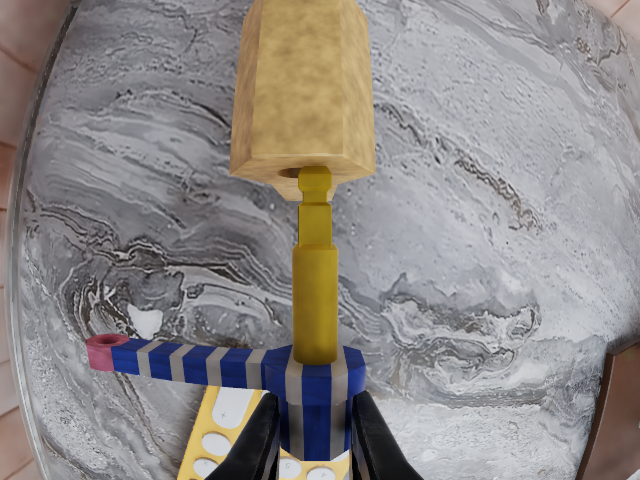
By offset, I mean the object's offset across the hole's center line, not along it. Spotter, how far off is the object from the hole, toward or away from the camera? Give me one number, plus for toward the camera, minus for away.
+10.3 mm
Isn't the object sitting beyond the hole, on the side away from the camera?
No
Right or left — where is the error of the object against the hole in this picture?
Right
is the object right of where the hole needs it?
yes
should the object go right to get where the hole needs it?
no
